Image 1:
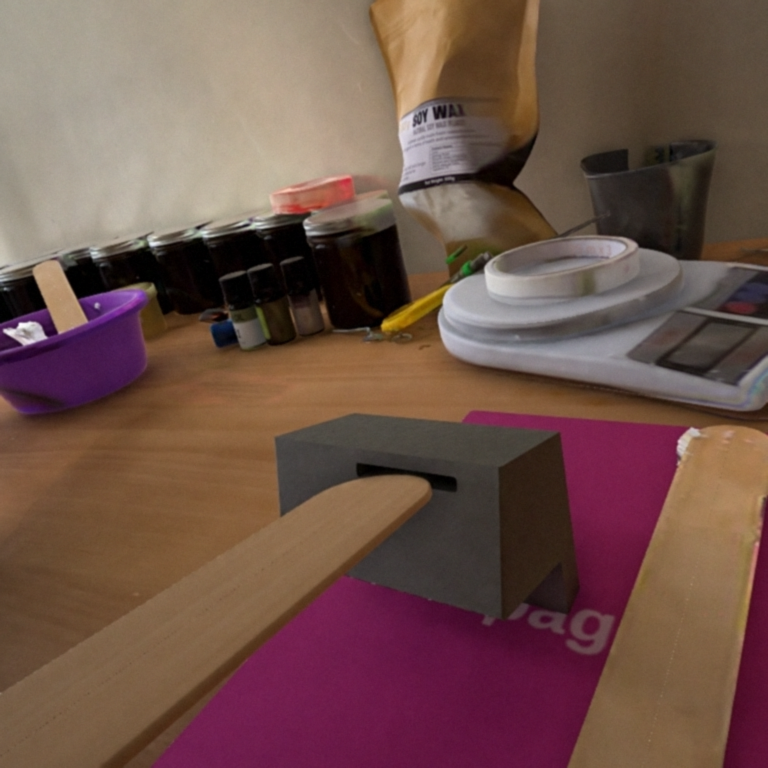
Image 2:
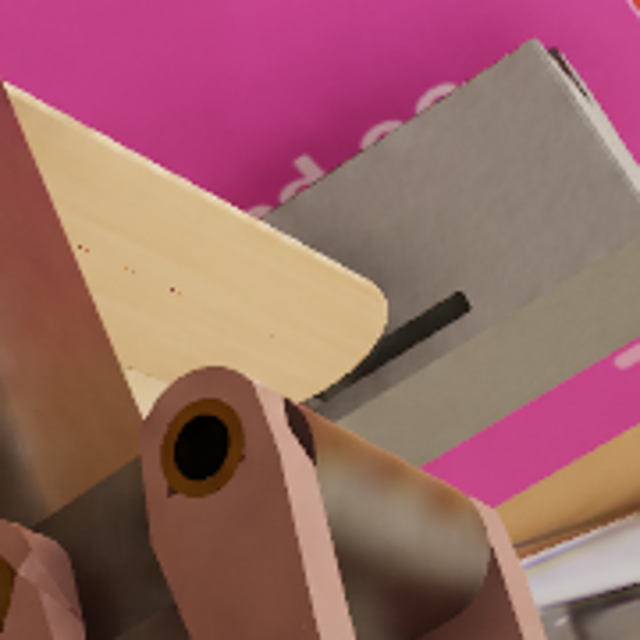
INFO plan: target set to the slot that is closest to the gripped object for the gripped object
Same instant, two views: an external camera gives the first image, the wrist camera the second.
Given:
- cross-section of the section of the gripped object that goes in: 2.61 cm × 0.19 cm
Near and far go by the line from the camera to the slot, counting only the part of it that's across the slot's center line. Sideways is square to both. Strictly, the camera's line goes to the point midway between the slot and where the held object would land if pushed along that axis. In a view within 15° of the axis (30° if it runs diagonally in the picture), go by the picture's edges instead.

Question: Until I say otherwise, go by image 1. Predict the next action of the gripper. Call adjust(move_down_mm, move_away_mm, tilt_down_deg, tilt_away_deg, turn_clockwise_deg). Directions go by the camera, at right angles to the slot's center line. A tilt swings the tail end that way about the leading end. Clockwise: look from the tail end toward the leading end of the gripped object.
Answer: adjust(0.3, 5.0, -6, 2, 7)
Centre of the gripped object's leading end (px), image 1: (397, 477)
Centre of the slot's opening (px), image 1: (403, 476)
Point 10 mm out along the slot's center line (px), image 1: (378, 488)
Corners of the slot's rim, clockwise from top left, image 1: (355, 462), (456, 477), (457, 493), (356, 476)
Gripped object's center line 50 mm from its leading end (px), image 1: (235, 592)
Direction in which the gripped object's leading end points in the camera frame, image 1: [0.50, -0.21, 0.84]
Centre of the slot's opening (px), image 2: (385, 349)
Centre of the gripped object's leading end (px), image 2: (346, 367)
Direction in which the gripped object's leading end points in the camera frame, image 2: [0.60, 0.36, 0.72]
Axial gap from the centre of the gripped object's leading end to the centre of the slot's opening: 8.6 mm
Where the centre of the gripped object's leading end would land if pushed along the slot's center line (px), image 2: (369, 380)
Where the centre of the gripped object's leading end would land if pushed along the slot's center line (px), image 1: (418, 467)

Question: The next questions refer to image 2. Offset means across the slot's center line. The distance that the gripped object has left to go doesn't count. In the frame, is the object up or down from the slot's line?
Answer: It's down from the line in the frame.

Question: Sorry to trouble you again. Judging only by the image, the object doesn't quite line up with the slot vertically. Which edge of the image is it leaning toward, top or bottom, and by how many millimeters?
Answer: Bottom, 5.0 mm

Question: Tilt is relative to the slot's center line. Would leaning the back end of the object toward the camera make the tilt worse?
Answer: No

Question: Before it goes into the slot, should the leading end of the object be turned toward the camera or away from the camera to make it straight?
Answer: away
